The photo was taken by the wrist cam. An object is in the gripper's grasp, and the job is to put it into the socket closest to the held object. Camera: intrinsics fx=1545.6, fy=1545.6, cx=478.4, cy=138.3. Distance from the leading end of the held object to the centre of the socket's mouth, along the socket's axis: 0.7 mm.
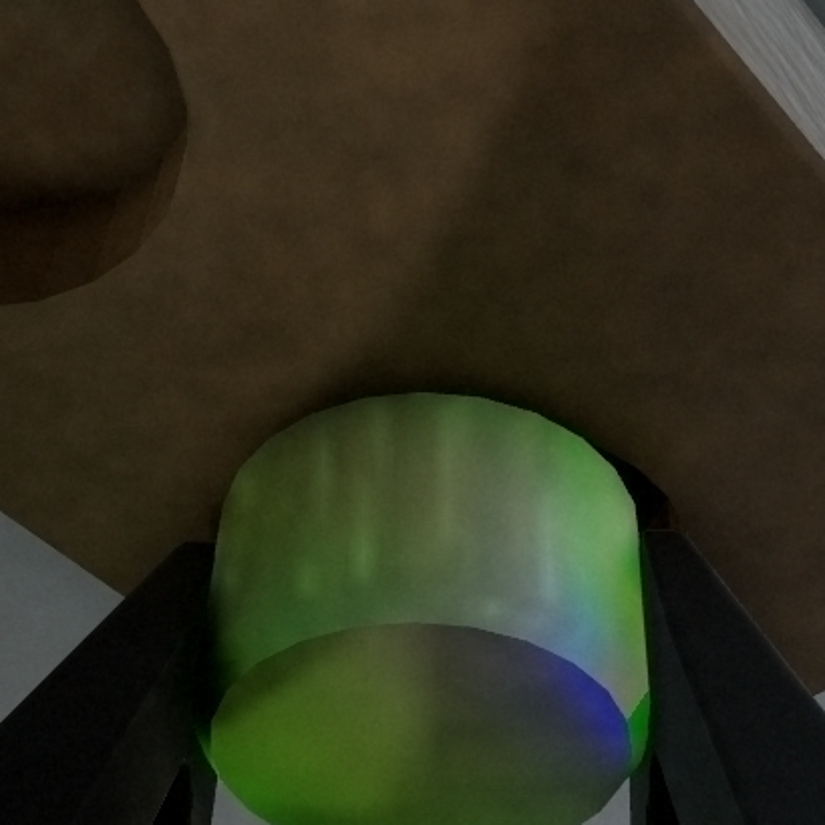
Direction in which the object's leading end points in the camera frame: [0.01, -0.59, 0.81]
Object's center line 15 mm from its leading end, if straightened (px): [424, 723]
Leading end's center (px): [430, 540]
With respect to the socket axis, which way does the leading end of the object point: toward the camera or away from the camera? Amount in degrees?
Toward, 1°
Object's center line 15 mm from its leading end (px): [422, 725]
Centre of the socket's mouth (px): [482, 570]
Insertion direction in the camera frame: [0.00, -0.58, 0.81]
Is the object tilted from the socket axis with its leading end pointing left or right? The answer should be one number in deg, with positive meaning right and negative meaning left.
+1
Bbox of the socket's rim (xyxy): [274, 423, 690, 696]
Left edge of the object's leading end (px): [221, 536]
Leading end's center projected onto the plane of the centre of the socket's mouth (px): [430, 532]
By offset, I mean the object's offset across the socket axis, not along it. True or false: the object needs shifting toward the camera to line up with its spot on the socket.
False
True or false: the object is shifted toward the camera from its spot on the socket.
True
